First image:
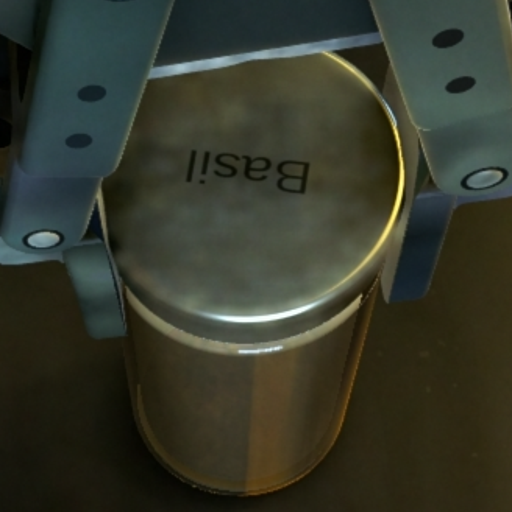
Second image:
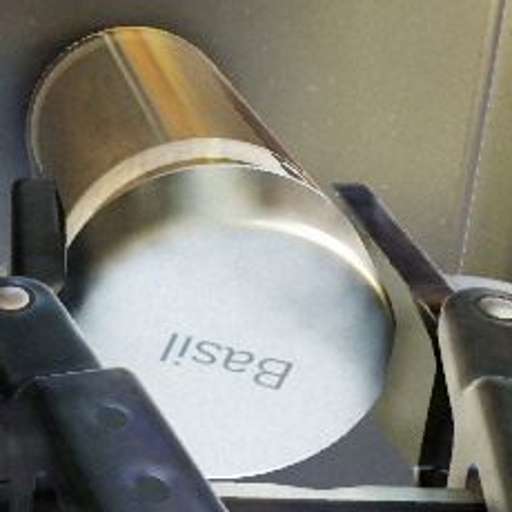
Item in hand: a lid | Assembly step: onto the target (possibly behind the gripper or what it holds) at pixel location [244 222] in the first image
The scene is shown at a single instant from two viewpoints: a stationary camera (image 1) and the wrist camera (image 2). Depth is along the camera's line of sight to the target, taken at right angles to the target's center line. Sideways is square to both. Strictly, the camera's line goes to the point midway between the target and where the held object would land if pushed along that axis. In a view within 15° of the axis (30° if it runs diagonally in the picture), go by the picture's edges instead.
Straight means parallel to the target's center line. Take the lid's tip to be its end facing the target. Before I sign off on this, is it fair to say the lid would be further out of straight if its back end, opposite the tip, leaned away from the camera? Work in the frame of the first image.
No
